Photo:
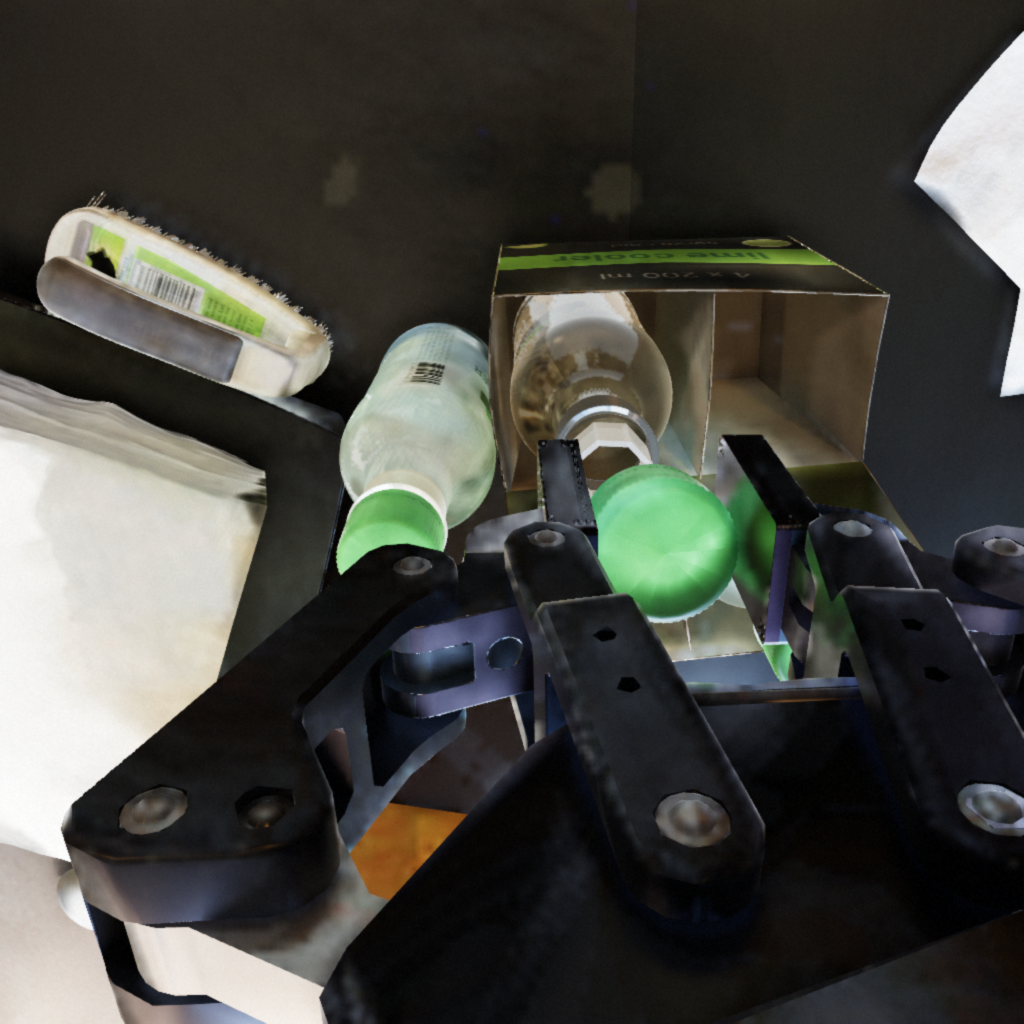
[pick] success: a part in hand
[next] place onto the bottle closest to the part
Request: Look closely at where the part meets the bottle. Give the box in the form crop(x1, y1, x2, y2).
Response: crop(460, 310, 770, 620)
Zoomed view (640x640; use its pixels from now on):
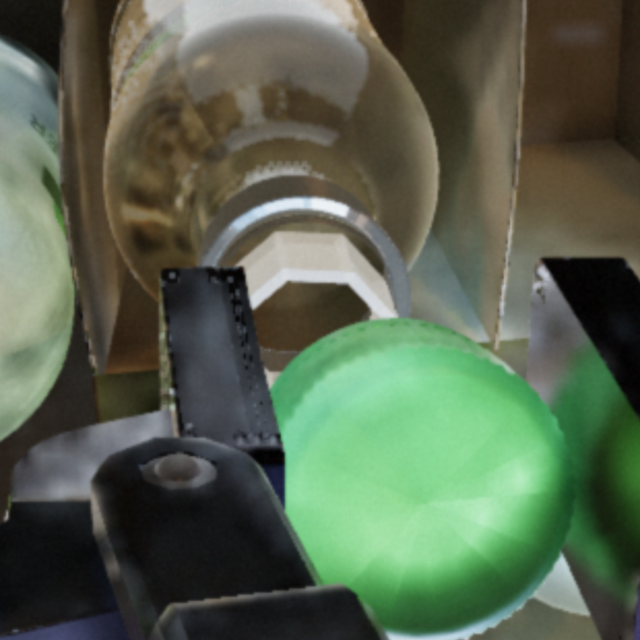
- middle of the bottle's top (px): (311, 350)
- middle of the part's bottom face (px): (390, 459)
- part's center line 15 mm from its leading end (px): (420, 497)
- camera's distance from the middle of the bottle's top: 21.7 cm
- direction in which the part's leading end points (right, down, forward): [-0.02, -0.19, 0.98]
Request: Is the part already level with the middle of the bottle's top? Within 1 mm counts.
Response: no
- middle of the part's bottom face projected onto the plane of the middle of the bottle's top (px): (339, 288)
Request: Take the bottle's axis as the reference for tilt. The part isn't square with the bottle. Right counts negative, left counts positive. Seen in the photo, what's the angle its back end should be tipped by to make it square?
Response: 5°
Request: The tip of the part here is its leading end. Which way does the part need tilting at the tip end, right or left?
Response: Right
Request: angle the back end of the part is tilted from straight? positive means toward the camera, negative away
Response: +12°
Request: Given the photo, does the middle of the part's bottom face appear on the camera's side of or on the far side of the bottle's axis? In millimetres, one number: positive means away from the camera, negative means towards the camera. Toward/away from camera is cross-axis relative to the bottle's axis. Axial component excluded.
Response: -6.4
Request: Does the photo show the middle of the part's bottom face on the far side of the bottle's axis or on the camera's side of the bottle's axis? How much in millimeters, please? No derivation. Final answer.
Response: camera's side, 6.4 mm
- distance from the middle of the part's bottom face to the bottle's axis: 8.0 mm
